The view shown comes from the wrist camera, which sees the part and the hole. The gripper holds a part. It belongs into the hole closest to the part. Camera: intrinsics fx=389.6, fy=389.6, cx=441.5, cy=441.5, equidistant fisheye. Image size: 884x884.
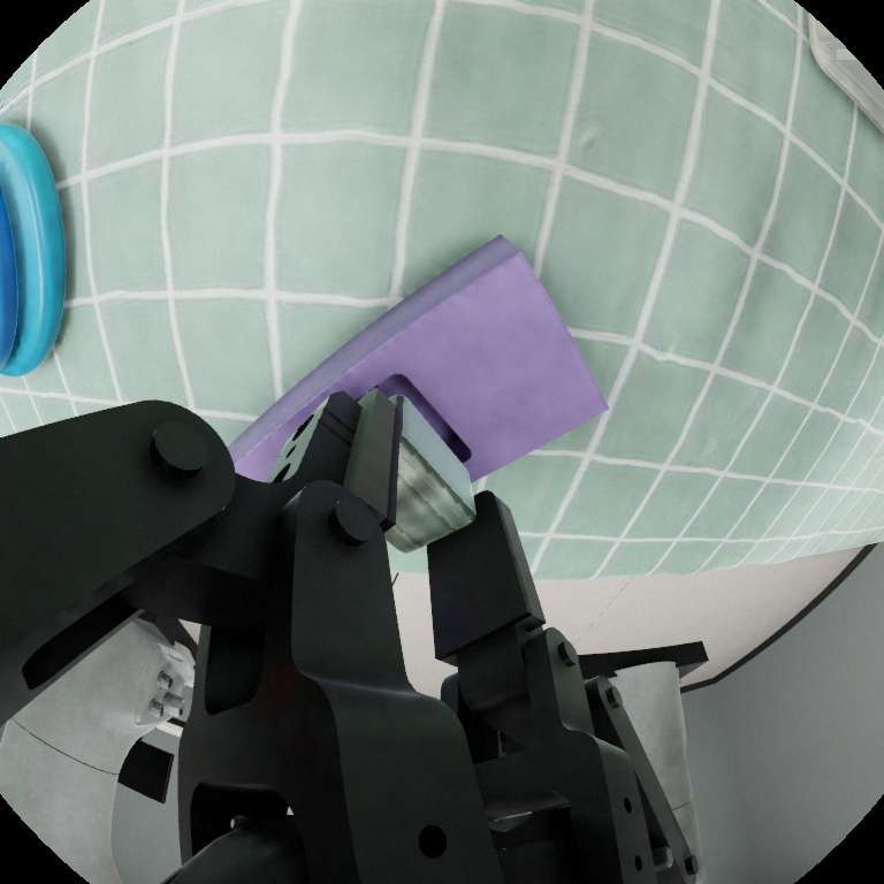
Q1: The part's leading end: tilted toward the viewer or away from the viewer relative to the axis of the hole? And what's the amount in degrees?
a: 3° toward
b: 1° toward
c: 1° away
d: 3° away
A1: d

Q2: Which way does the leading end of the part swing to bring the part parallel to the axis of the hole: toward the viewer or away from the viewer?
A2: toward
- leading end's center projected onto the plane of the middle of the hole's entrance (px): (404, 444)

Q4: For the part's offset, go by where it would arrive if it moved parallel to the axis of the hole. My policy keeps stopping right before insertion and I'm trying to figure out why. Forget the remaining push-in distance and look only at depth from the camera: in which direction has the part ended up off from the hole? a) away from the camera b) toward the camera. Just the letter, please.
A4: a

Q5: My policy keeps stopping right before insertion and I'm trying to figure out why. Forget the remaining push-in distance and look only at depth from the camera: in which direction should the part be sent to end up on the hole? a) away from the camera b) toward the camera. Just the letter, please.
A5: b

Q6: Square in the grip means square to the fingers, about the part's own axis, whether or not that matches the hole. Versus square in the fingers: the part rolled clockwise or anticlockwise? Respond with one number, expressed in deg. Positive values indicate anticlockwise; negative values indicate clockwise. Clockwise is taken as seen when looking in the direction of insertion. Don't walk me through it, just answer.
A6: -8
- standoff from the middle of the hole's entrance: 4.0 mm

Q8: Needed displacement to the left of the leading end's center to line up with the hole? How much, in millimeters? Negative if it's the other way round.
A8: +0.3
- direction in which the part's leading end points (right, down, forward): [-0.06, -0.57, 0.82]
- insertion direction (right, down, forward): [-0.01, -0.61, 0.79]

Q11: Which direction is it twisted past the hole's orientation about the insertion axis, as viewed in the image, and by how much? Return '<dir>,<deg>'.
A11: clockwise,2

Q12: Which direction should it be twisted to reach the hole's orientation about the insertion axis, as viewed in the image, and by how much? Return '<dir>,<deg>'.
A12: counterclockwise,2
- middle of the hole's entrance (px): (403, 438)
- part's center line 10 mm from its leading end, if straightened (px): (399, 480)
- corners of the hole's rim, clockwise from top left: (328, 419), (399, 369), (475, 456), (407, 492)
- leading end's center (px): (402, 453)
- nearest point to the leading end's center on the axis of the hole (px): (402, 447)
